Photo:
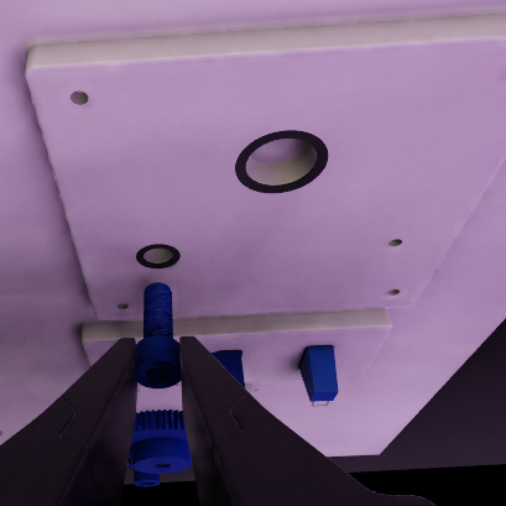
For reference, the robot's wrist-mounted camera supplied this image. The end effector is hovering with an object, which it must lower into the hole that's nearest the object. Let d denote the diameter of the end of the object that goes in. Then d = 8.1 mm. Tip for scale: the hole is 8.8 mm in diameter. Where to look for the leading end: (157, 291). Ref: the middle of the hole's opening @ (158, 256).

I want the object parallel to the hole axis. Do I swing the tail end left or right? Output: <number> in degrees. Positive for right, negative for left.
1
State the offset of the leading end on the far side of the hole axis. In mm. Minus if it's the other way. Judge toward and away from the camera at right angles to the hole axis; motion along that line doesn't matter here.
3.5
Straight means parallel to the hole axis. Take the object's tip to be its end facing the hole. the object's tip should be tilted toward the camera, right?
yes
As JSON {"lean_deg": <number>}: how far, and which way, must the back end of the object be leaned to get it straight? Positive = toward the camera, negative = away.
{"lean_deg": -12}
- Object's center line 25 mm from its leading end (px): (158, 364)
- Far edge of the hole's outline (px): (158, 264)
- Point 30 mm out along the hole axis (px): (161, 351)
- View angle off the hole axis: 56 degrees
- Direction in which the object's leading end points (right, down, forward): [0.00, -0.66, 0.75]
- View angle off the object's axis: 48 degrees
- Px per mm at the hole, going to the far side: 1.9
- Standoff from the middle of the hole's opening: 9.9 mm
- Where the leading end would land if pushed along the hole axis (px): (156, 263)
